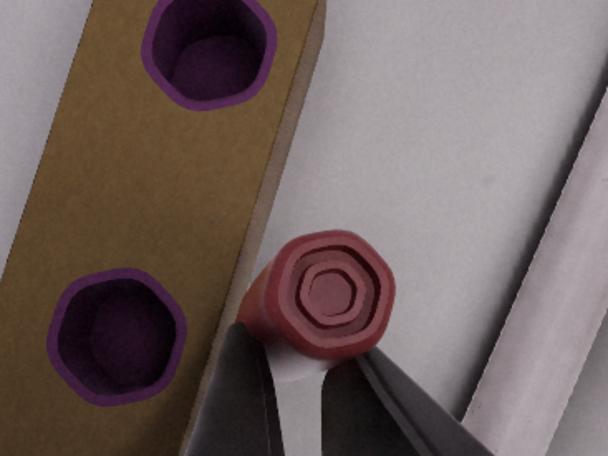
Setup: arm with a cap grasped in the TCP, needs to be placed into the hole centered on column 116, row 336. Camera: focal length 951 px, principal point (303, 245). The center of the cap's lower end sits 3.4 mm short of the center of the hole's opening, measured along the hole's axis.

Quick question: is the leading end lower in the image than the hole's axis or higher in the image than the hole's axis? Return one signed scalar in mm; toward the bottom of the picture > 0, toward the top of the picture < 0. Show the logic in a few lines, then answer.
Leading end at (286, 328), hole at (116, 336)
Gap along the axis ≈ 3.4 mm
Pushed straight in, it lands at (287, 328)
Its miss has a component of 8.1 px toward the top of the picture
Scale that way ≈ 8.26 px/mm
Offset = 8.1 / 8.26 = 1.0 mm
=> -1.0
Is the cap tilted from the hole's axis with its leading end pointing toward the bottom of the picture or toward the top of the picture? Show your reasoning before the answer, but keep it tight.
Leading end at (286, 328)
30 mm back along its center line: (332, 292)
If it were straight, that would be at (282, 327)
The difference has a component of 35.7 px toward the top of the picture
At about 11.51 px/mm, that's 35.7 / 11.51 = 3.1 mm
Its back end leans asin(3.1 / 30) = 6° that way, so its leading end points toward the bottom of the picture
=> down
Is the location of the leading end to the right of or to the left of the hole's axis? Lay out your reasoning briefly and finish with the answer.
Leading end at (286, 328), hole at (116, 336)
Gap along the axis ≈ 3.4 mm
Pushed straight in, it lands at (287, 328)
Its miss has a component of 170.1 px to the right
Scale that way ≈ 8.22 px/mm
Offset = 170.1 / 8.22 = 20.7 mm
=> right
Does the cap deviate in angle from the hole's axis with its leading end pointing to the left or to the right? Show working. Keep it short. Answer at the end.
Leading end at (286, 328)
30 mm back along its center line: (332, 292)
If it were straight, that would be at (282, 327)
The difference has a component of 50.3 px to the right
At about 11.47 px/mm, that's 50.3 / 11.47 = 4.4 mm
Its back end leans asin(4.4 / 30) = 8° that way, so its leading end points to the left
=> left
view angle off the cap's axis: 10 degrees
